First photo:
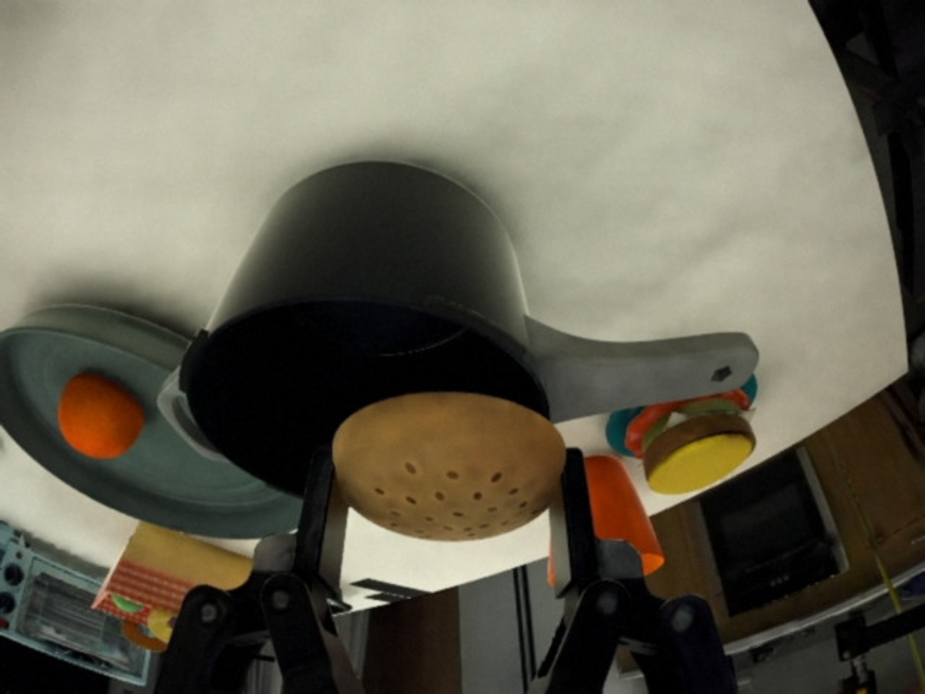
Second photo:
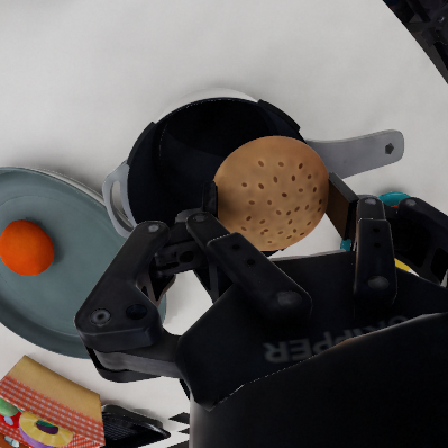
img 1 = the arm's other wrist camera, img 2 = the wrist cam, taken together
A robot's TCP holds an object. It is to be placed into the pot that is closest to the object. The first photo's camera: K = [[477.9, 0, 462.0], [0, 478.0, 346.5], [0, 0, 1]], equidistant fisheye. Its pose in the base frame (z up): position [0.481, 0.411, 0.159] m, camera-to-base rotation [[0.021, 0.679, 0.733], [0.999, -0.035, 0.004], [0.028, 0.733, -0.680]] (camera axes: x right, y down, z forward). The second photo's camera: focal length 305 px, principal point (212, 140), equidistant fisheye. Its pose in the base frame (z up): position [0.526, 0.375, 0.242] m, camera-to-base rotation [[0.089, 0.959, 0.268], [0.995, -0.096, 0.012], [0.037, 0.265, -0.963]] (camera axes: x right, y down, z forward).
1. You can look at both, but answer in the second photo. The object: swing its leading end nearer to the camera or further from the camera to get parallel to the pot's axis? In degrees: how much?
1° further

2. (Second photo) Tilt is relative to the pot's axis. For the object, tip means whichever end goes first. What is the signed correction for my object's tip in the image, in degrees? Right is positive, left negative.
-4°

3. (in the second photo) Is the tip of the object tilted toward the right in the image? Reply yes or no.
yes
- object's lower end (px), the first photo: (448, 457)
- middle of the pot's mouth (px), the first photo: (363, 435)
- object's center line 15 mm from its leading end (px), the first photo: (446, 505)
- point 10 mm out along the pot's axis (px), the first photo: (361, 463)
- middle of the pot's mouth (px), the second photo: (223, 194)
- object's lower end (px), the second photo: (270, 193)
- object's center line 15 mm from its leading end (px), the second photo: (274, 206)
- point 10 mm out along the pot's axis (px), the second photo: (224, 202)
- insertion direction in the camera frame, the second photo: [-0.04, -0.27, 0.96]
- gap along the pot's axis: 9.6 mm
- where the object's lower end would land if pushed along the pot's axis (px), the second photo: (266, 186)
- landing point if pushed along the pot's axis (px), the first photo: (448, 429)

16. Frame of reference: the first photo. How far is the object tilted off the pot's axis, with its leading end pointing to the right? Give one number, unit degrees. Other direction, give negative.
3

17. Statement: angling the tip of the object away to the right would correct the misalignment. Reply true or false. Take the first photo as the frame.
false
